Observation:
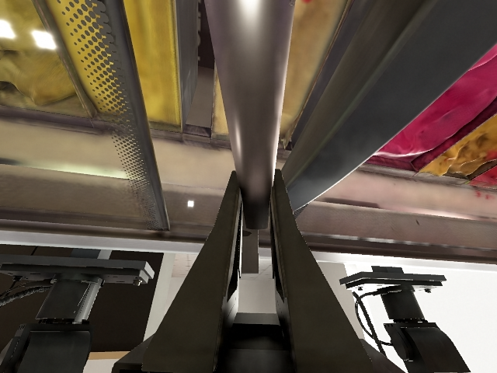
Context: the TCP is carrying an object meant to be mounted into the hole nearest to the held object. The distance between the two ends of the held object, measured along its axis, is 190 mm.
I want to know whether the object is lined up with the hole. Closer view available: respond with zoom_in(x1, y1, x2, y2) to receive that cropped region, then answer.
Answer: zoom_in(210, 160, 310, 260)
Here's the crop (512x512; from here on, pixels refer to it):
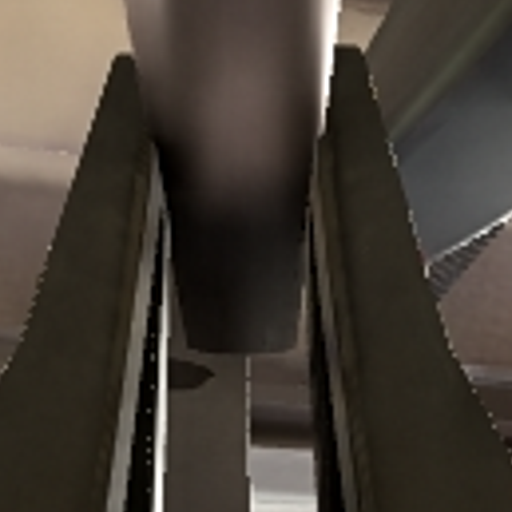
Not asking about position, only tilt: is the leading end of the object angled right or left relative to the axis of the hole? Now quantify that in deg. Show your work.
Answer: Leading end at (241, 345)
50 mm back along its center line: (236, 202)
If it were straight, that would be at (351, 265)
The difference has a component of 107.7 px left
At about 9.13 px/mm, that's 107.7 / 9.13 = 11.8 mm
Its tail end leans asin(11.8 / 50) = 14° that way, so its leading end points right
Answer: 14° right
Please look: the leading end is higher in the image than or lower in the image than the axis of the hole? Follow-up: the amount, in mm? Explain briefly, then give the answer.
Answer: Leading end at (241, 345), hole at (159, 373)
Gap along the axis ≈ 16.6 mm
Pushed straight in, it lands at (218, 362)
Its miss has a component of 12.8 px up in the image
Scale that way ≈ 6.22 px/mm
Offset = 12.8 / 6.22 = 2.1 mm
Answer: 2.1 mm higher
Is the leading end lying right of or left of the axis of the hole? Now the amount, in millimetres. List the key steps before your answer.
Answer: Leading end at (241, 345), hole at (159, 373)
Gap along the axis ≈ 16.6 mm
Pushed straight in, it lands at (218, 362)
Its miss has a component of 58.6 px right
Scale that way ≈ 6.03 px/mm
Offset = 58.6 / 6.03 = 9.7 mm
Answer: 9.7 mm right
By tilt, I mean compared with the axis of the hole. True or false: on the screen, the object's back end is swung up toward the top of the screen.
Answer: True
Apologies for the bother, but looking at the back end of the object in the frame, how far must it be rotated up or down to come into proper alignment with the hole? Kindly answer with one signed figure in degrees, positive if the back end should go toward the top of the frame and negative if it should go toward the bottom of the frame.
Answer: -8°
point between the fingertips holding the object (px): (236, 69)
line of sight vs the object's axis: 17°
